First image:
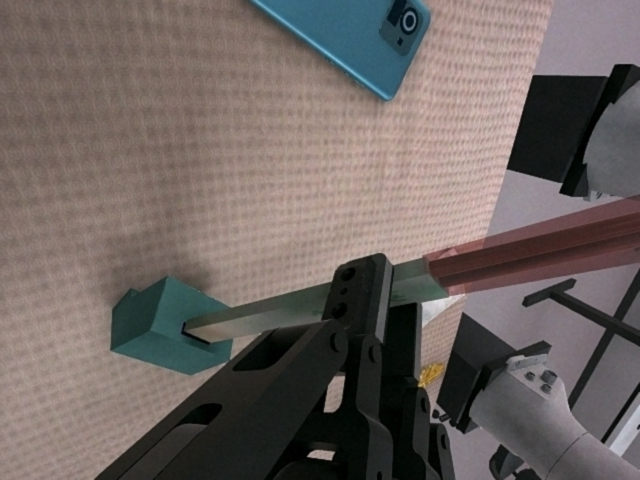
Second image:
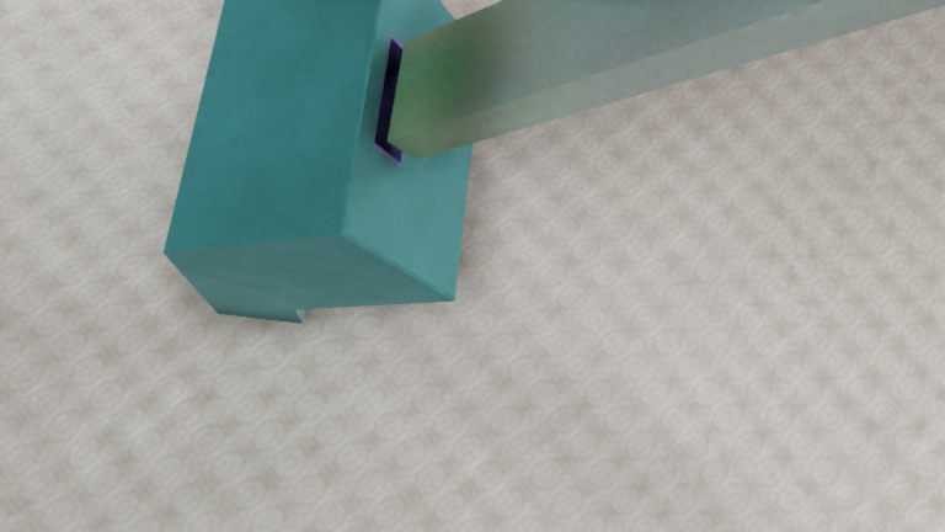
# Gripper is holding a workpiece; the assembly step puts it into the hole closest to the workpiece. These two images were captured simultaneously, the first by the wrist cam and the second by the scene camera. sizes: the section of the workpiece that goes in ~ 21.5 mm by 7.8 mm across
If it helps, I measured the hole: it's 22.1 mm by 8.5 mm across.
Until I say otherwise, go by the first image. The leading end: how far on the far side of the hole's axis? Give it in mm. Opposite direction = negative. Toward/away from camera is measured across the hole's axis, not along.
0.6
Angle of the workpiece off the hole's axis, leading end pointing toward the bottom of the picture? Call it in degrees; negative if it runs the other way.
-7
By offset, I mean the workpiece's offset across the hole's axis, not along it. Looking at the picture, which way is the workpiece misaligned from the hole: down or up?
Up
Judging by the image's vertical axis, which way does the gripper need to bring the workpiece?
Down
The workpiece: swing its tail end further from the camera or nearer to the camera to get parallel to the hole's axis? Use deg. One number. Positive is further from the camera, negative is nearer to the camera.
7
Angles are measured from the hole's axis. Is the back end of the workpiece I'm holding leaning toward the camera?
Yes.
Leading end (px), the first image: (199, 331)
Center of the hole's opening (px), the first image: (196, 333)
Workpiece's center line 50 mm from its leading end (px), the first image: (252, 319)
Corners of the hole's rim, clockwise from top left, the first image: (183, 321), (211, 333), (209, 345), (180, 334)
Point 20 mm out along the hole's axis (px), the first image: (217, 324)
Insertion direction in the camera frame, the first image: [-0.80, 0.41, 0.43]
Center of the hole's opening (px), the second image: (395, 100)
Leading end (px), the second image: (409, 100)
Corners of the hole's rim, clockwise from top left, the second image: (391, 37), (415, 61), (400, 162), (374, 142)
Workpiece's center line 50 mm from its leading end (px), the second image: (654, 13)
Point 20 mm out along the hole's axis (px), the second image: (489, 81)
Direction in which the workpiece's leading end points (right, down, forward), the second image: [-0.78, 0.13, 0.61]
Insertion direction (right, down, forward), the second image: [-0.88, 0.07, 0.48]
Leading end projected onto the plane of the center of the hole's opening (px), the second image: (398, 102)
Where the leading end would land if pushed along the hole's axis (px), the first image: (197, 332)
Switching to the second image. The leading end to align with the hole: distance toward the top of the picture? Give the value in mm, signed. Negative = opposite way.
0.5
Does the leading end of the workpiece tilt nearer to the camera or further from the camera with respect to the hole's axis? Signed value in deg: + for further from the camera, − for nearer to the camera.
8
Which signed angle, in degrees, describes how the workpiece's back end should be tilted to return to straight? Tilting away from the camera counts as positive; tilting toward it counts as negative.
+8°
